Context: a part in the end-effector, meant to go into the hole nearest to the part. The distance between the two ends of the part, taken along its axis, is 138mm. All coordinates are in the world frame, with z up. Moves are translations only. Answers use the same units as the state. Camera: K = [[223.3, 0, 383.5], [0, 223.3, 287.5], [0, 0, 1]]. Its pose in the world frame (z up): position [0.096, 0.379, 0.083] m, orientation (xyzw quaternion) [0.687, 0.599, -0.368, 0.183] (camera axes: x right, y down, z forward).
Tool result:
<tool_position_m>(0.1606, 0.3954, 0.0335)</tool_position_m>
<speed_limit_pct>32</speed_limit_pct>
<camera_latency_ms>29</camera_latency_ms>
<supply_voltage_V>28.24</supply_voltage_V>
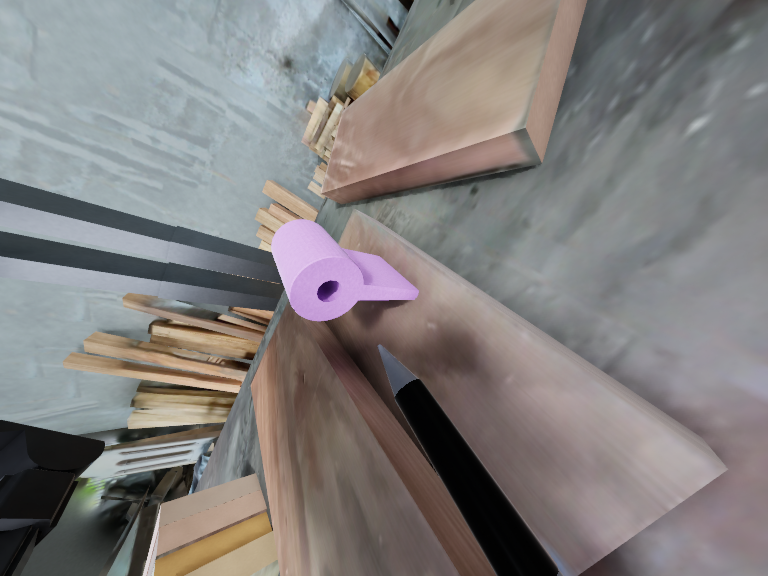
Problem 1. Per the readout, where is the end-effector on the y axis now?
0.3954
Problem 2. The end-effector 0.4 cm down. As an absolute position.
(0.1606, 0.3954, 0.0295)
